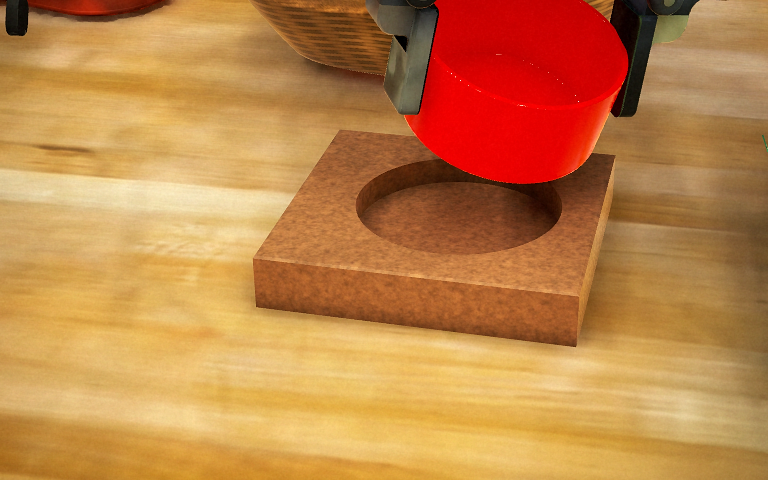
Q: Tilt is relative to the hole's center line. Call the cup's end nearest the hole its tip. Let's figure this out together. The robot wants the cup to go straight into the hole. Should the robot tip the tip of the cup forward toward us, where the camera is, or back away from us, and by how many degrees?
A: Forward toward us, 15.3 degrees.

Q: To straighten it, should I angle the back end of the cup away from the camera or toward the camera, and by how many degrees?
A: Away from the camera, 15.3 degrees

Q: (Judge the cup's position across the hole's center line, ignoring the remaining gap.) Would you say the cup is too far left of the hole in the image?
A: No

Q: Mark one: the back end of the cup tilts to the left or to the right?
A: right

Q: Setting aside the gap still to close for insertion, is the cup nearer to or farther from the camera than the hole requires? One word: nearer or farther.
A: farther

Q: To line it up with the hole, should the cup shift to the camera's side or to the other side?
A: the camera's side

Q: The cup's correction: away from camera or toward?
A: Toward the camera.
